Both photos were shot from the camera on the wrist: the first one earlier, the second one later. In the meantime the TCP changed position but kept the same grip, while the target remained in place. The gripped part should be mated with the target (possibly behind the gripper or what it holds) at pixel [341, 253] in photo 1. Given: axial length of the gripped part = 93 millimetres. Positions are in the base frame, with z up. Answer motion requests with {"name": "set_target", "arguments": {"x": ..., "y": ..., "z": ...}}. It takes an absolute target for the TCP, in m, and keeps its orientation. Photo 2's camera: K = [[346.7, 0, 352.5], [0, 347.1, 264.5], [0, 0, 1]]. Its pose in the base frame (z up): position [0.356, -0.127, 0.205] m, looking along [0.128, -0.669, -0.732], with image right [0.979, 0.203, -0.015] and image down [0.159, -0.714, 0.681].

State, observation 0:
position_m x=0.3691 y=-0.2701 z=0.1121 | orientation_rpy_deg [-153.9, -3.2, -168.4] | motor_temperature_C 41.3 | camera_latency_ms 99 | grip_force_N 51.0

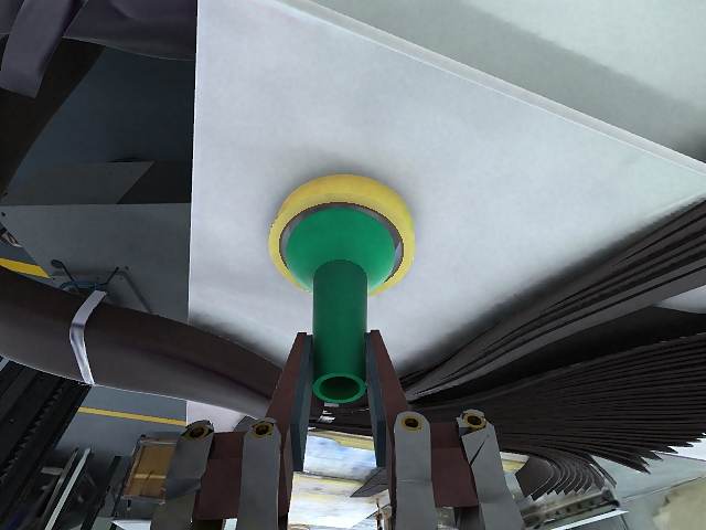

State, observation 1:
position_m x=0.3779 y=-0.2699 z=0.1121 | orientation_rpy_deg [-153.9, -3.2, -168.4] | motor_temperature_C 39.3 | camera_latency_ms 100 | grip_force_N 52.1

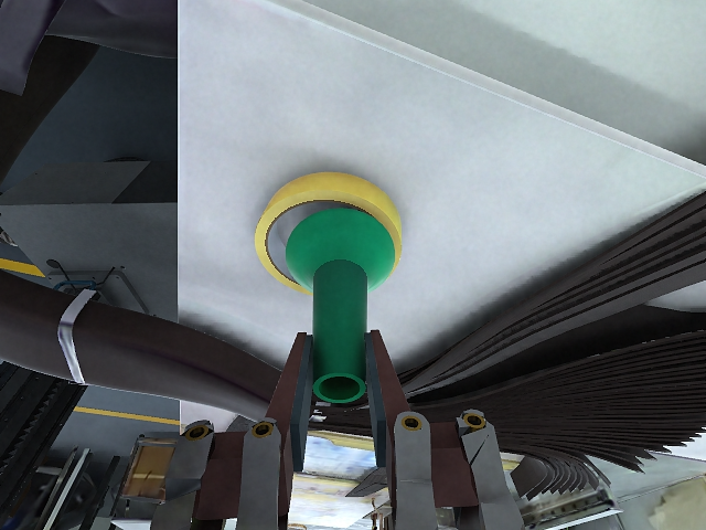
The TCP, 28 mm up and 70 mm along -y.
{"name": "set_target", "arguments": {"x": 0.3779, "y": -0.3399, "z": 0.1401}}
